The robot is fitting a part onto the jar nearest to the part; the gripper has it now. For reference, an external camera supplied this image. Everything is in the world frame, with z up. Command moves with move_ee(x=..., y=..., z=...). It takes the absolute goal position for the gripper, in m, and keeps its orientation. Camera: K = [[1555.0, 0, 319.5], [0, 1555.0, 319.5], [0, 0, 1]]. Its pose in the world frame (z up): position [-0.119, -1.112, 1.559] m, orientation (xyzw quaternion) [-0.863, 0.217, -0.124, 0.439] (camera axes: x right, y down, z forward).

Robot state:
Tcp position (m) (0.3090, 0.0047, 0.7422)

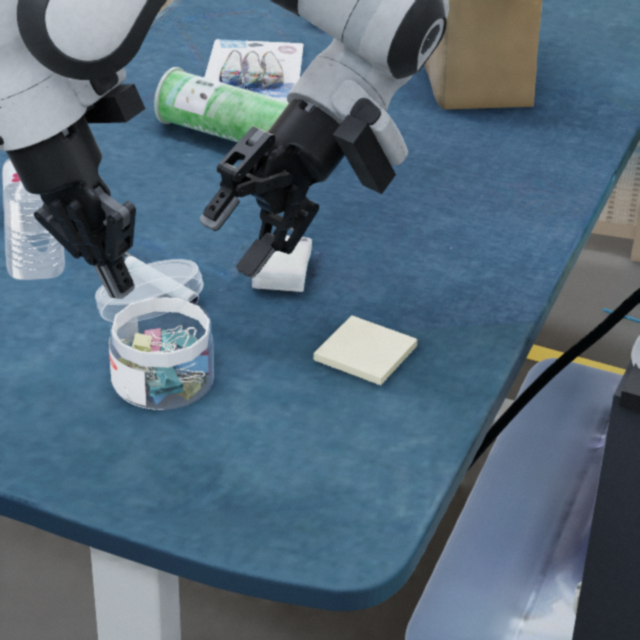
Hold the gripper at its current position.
move_ee(x=0.3090, y=0.0047, z=0.7422)
